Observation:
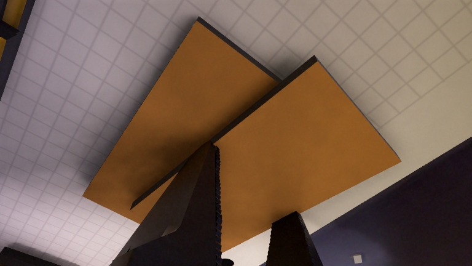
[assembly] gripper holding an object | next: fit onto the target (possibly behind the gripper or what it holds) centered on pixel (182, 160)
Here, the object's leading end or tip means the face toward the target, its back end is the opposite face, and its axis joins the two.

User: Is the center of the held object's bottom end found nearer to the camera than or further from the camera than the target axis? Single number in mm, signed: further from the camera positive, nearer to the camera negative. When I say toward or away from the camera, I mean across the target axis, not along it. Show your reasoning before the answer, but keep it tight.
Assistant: Leading end at [248, 178], target at [182, 160]
Gap along the axis ≈ 1.1 mm
Pushed straight on, it lands at [248, 175]
Its miss has a component of 7.3 px further from the camera
Scale that way ≈ 2.89 px/mm
Offset = 7.3 / 2.89 = 2.5 mm
Final answer: 2.5
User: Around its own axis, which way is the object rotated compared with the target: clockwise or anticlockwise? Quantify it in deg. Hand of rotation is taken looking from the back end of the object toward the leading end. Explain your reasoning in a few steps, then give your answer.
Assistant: Across its leading end, its midline runs from [170, 227] to [361, 108]
Matched to the target, that would run from [182, 234] to [348, 95]
So it's rolled about 8° clockwise
Final answer: clockwise, 8°
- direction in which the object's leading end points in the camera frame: [0.02, -0.59, 0.80]
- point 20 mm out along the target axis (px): [163, 229]
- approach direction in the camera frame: [0.03, -0.59, 0.80]
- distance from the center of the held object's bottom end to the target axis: 17.3 mm
